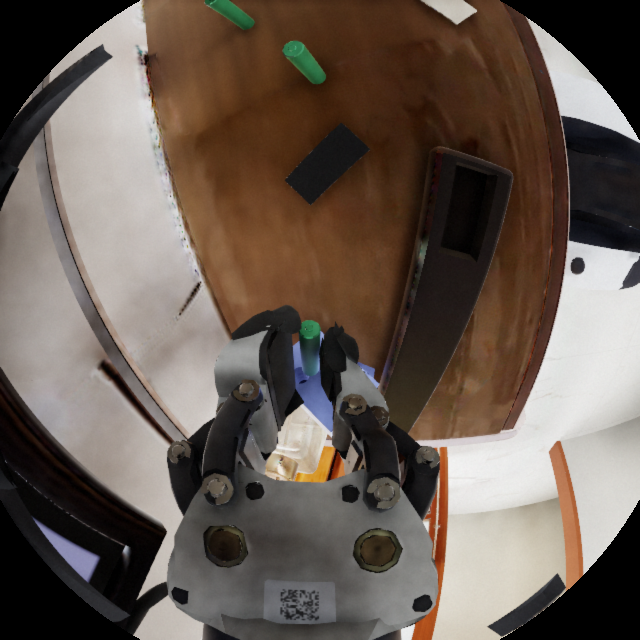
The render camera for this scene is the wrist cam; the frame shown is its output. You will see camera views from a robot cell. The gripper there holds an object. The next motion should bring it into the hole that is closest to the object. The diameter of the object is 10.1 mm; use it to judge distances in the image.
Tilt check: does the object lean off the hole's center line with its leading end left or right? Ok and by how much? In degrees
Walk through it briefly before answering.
Leading end at [310, 368]
30 mm back along its center line: [309, 343]
If it were straight, that would be at [305, 347]
The difference has a component of 5.1 px right
At about 2.02 px/mm, that's 5.1 / 2.02 = 2.5 mm
Its rear end leans asin(2.5 / 30) = 5° that way, so its leading end points left
=> left, 5°
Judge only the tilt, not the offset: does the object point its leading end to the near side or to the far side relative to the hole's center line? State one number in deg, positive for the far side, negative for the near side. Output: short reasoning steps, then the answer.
If it were straight, the object would be seen about 21° from end-on
It's seen about 24° from end-on
Its rear end leans 24 - 21 = 3° to the far side, so its leading end points to the near side
=> -3
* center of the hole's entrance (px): [300, 375]
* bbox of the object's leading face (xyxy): [302, 361, 318, 376]
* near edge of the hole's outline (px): [302, 383]
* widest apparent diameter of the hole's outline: 18 px
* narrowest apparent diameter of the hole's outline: 16 px
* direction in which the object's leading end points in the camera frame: [-0.02, 0.58, 0.82]
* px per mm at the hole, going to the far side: 1.5
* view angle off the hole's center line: 20°
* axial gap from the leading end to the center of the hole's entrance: 4.2 mm
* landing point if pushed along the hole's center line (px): [311, 370]
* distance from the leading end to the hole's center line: 7.0 mm
